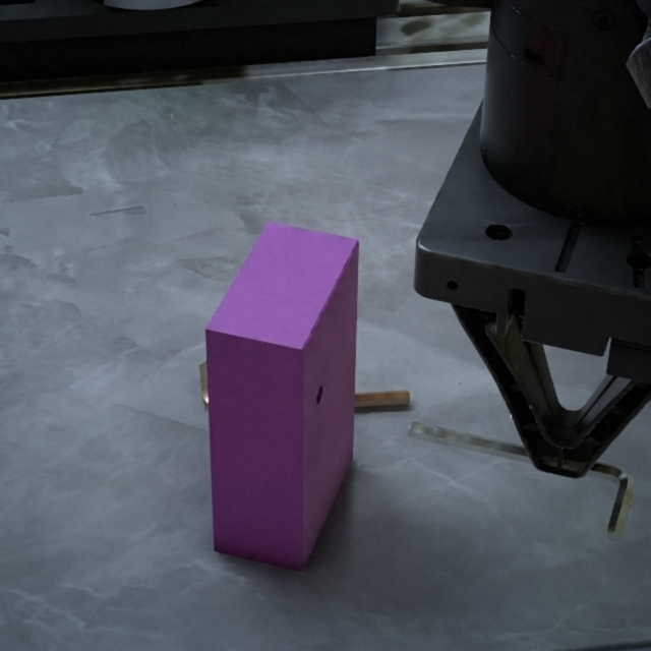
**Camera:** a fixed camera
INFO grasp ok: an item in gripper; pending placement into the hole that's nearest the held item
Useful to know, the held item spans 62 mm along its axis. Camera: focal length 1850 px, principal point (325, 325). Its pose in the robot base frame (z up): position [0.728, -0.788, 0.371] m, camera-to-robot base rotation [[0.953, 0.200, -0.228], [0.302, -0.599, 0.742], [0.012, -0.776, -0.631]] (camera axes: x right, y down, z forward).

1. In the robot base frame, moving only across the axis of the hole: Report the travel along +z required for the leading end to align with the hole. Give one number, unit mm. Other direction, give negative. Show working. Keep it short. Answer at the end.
Move down in the image ≈ -3.7 mm, along [0.00, -0.68, -0.73]
Move farther from the camera ≈ 7.1 mm, along [0.00, 0.73, -0.68]
z: -3.7 × -0.73 + 7.1 × -0.68 = -2.1 mm
Final answer: -2.1

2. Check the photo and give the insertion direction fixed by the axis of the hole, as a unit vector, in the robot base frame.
[-1.00, 0.00, 0.00]

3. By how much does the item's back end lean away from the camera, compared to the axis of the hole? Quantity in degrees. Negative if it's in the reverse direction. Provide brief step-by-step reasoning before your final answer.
If it were straight, the item would be seen about 80° from end-on
It's seen about 79° from end-on
Its back end leans 80 - 79 = 1° closer to the camera, so its leading end points farther from the camera
Final answer: -1

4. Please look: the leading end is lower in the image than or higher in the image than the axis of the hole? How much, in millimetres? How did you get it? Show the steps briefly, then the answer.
Leading end at (409, 429), hole at (319, 395)
Gap along the axis ≈ 28.0 mm
Pushed straight in, it lands at (311, 407)
Its miss has a component of 13.4 px down in the image
Scale that way ≈ 3.64 px/mm
Offset = 13.4 / 3.64 = 3.7 mm
Final answer: lower, 3.7 mm

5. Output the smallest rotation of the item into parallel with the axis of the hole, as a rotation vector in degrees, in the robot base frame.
[0, 0, 1]

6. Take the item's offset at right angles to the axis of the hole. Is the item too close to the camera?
Yes.

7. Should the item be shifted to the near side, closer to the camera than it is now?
No
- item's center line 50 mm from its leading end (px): (592, 470)
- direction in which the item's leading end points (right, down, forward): [-0.95, -0.20, 0.24]
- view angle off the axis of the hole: 77°
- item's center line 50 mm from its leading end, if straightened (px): (592, 469)
